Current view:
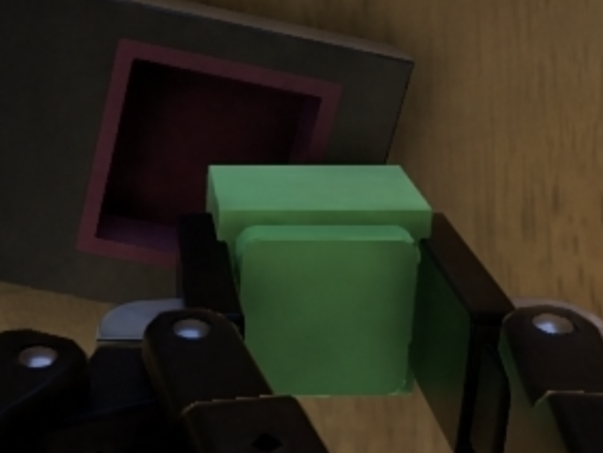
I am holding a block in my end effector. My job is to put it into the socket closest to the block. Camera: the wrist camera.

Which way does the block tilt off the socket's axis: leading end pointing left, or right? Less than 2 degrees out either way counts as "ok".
ok

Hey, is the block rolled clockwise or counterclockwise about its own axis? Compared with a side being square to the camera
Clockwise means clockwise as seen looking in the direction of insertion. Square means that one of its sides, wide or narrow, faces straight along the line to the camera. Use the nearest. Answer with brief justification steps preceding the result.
Across its leading end, its midline runs from (204, 252) to (391, 252)
Square to the camera, that would run from (211, 286) to (387, 218)
So it's rolled about 23° clockwise
Answer: clockwise

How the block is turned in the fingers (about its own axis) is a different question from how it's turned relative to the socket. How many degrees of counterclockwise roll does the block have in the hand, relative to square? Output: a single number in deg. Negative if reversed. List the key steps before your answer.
Across its leading end, its midline runs from (204, 252) to (391, 252)
Square in the fingers, that would run from (204, 253) to (391, 251)
So it's rolled about 1° clockwise
Answer: -1

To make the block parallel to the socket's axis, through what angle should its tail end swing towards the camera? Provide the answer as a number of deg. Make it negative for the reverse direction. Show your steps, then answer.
Leading end at (298, 252)
20 mm back along its center line: (320, 307)
If it were straight, that would be at (317, 298)
The difference has a component of 9.1 px farther from the camera
At about 6.12 px/mm, that's 9.1 / 6.12 = 1.5 mm
Its tail end leans asin(1.5 / 20) = 4° that way, so its leading end points closer to the camera
Answer: 4

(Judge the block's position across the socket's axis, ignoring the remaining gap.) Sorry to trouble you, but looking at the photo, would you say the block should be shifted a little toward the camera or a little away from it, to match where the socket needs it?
toward

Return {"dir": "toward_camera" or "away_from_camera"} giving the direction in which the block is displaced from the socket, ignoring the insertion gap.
{"dir": "away_from_camera"}

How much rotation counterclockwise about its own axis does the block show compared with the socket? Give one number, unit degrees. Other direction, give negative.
11

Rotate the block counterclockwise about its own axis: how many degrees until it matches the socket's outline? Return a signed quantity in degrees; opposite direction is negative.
-11
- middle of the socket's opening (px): (206, 168)
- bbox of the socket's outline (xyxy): [94, 57, 322, 274]
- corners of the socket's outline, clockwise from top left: (132, 57), (322, 97), (275, 274), (94, 237)
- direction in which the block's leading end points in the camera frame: [-0.03, -0.33, 0.94]
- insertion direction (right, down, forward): [0.00, -0.27, 0.96]
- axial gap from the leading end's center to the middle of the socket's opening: 5.6 mm
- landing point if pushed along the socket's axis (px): (293, 241)
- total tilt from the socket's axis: 4 degrees
